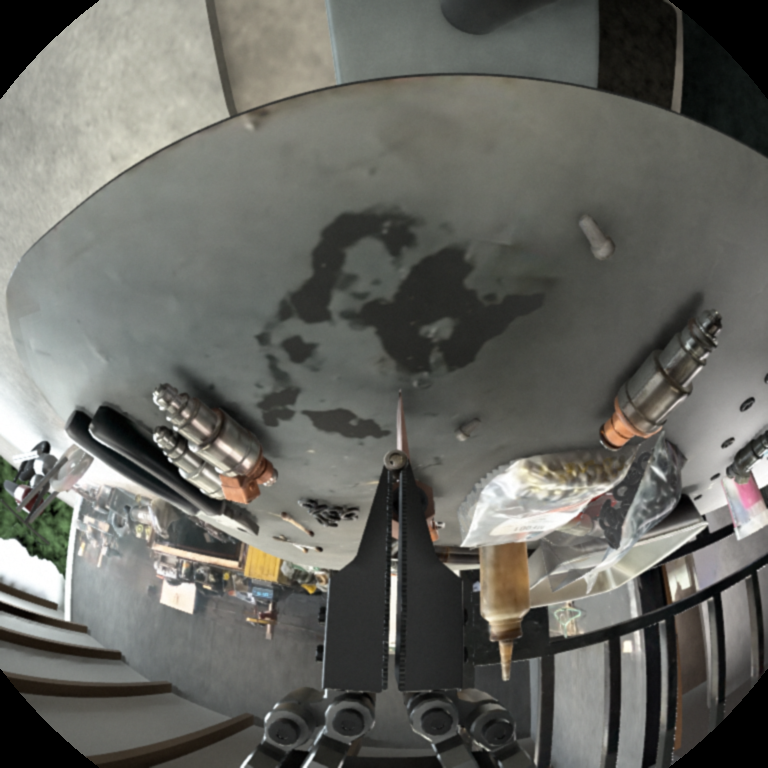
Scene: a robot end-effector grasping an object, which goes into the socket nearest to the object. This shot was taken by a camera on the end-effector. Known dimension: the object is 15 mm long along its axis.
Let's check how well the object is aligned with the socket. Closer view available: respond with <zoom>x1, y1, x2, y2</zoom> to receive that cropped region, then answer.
<zoom>330, 420, 480, 570</zoom>
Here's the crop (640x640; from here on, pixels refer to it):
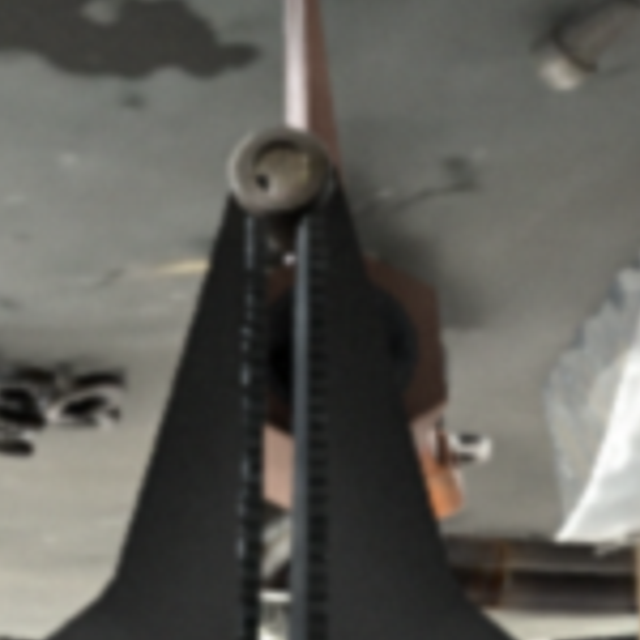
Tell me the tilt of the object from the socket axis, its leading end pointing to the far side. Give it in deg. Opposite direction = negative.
10
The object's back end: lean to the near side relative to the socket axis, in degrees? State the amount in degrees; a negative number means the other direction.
10
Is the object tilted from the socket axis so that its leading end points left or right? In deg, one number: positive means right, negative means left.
7
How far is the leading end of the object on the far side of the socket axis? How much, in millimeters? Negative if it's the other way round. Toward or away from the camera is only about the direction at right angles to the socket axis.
7.0
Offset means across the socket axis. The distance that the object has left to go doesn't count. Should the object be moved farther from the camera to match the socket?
No
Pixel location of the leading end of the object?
[299, 236]
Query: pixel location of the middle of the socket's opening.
[337, 347]
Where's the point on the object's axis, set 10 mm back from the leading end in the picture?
[287, 193]
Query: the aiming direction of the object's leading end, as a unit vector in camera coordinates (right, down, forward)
[0.12, 0.53, 0.84]
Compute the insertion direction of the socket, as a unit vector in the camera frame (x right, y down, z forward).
[-0.04, 0.64, 0.77]
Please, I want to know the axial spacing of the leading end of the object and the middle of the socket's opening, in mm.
1.2
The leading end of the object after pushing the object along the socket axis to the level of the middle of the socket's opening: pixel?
[297, 243]
